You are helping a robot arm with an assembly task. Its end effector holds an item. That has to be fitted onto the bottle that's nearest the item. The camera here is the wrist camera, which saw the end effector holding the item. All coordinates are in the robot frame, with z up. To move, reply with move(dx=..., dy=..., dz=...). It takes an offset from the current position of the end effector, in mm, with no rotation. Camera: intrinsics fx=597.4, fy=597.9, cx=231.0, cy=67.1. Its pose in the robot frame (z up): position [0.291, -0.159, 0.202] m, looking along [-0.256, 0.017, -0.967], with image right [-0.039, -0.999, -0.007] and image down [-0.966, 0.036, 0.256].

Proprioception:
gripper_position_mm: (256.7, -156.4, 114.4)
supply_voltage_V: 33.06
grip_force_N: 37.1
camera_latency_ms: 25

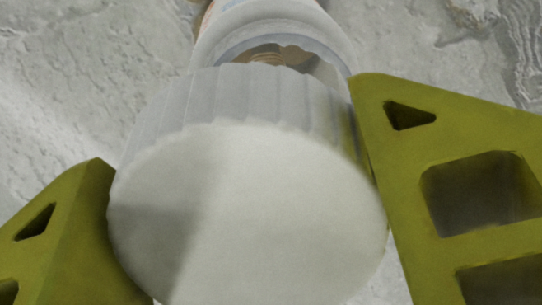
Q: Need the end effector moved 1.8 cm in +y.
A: move(dx=0.0, dy=18.0, dz=0.0)
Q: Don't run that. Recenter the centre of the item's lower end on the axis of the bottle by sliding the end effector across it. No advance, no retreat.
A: move(dx=-0.8, dy=-7.1, dz=0.0)
